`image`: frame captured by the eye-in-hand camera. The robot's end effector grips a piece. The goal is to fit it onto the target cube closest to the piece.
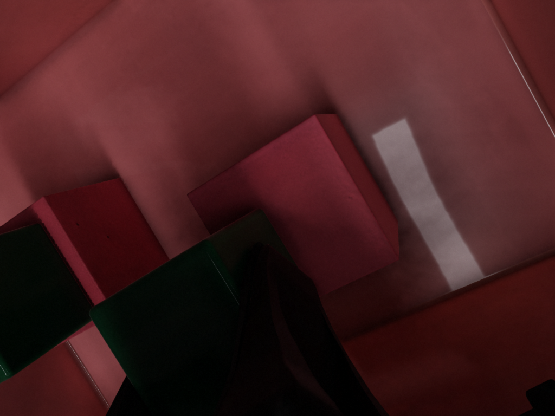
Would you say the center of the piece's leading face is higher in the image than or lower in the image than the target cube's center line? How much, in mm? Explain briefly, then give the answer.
Leading end at [244, 288], target cube at [287, 225]
Gap along the axis ≈ 3.0 mm
Pushed straight on, it lands at [247, 285]
Its miss has a component of 63.3 px toward the bottom of the picture
Scale that way ≈ 2.49 px/mm
Offset = 63.3 / 2.49 = 25.4 mm
So: Lower, 25.4 mm
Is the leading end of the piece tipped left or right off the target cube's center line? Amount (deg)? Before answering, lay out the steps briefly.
Leading end at [244, 288]
30 mm back along its center line: [212, 321]
If it were straight, that would be at [215, 323]
The difference has a component of 2.6 px left
At about 2.89 px/mm, that's 2.6 / 2.89 = 0.9 mm
Its rear end leans asin(0.9 / 30) = 2° that way, so its leading end points right
So: Right, 2 degrees
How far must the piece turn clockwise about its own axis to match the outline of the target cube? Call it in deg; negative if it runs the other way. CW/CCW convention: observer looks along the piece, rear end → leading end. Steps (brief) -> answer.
Across its leading end, its midline runs from [212, 236] to [276, 341]
Matched to the target cube, that would run from [213, 235] to [275, 342]
So it's rolled about 2° counterclockwise
So: 2
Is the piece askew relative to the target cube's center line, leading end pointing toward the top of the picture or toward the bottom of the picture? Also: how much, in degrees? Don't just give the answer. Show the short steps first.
Leading end at [244, 288]
30 mm back along its center line: [212, 321]
If it were straight, that would be at [215, 323]
The difference has a component of 1.0 px toward the top of the picture
At about 2.85 px/mm, that's 1.0 / 2.85 = 0.4 mm
Its rear end leans asin(0.4 / 30) = 1° that way, so its leading end points toward the bottom of the picture
So: Down, 1 degree
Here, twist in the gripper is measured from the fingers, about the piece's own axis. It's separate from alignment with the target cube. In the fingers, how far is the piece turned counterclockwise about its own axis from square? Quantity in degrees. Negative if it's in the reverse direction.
-7
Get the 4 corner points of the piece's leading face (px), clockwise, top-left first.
[166, 263], [262, 205], [329, 316], [228, 364]
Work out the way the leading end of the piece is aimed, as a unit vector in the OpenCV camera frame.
[0.28, -0.19, 0.94]
